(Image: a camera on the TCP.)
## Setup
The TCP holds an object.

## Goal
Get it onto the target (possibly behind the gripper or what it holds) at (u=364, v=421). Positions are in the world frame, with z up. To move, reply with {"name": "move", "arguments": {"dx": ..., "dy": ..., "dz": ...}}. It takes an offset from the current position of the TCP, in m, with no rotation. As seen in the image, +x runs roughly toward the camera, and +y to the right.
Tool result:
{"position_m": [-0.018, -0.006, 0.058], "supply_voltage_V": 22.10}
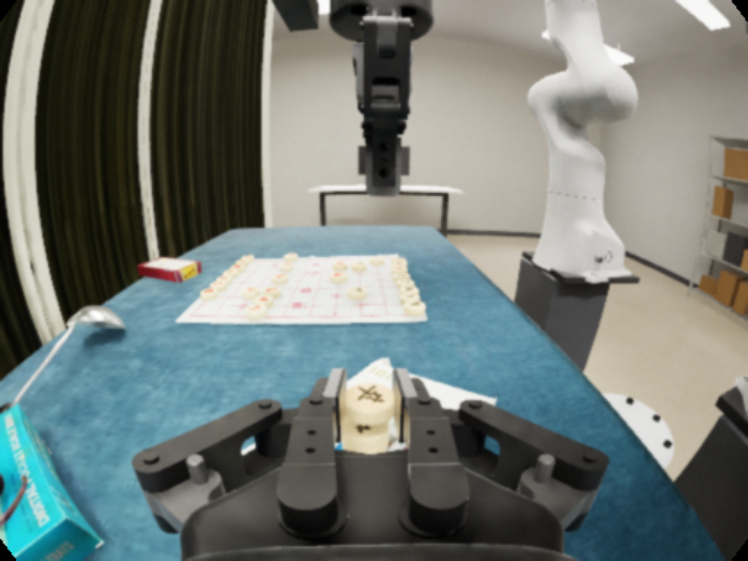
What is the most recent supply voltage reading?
22.10 V

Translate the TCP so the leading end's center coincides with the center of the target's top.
{"name": "move", "arguments": {"dx": -0.002, "dy": -0.003, "dz": -0.010}}
